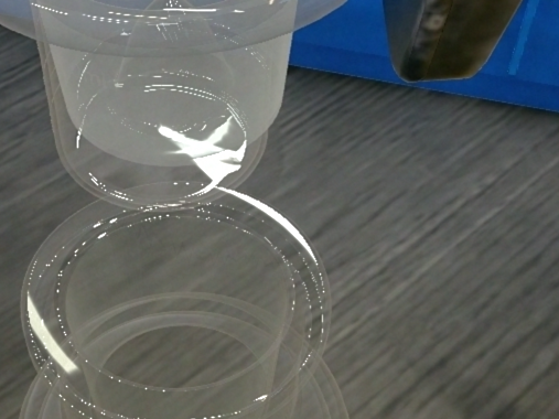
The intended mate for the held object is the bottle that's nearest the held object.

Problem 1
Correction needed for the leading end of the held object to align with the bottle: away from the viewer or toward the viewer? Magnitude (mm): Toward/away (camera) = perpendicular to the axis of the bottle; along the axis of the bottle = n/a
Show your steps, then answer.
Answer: Leading end at [174, 89], bottle at [175, 291]
Gap along the axis ≈ 17.7 mm
Pushed straight in, it lands at [179, 211]
Its miss has a component of 79.1 px away from the viewer
Scale that way ≈ 7.03 px/mm
Offset = 79.1 / 7.03 = 11.3 mm
=> toward, 11.3 mm
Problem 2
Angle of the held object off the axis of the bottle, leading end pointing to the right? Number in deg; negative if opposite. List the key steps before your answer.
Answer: Leading end at [174, 89]
10 mm back along its center line: [169, 2]
If it were straight, that would be at [170, 3]
The difference has a component of 1.5 px to the left
At about 11.14 px/mm, that's 1.5 / 11.14 = 0.1 mm
Its upper end leans asin(0.1 / 10) = 1° that way, so its leading end points to the right
=> 1
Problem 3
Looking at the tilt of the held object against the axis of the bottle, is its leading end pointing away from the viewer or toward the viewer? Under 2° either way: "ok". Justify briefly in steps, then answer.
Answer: Leading end at [174, 89]
10 mm back along its center line: [169, 2]
If it were straight, that would be at [170, 3]
The difference has a component of 0.9 px away from the viewer
At about 6.89 px/mm, that's 0.9 / 6.89 = 0.1 mm
Its upper end leans asin(0.1 / 10) = 1° that way, so its leading end points toward the viewer
=> ok
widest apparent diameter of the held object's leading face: 220 px
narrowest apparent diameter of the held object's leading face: 145 px
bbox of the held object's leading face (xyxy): [64, 21, 284, 167]
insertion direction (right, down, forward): [0.00, 0.59, 0.81]
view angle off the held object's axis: 50°
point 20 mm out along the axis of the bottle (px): [168, 154]
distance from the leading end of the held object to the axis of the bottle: 11.3 mm
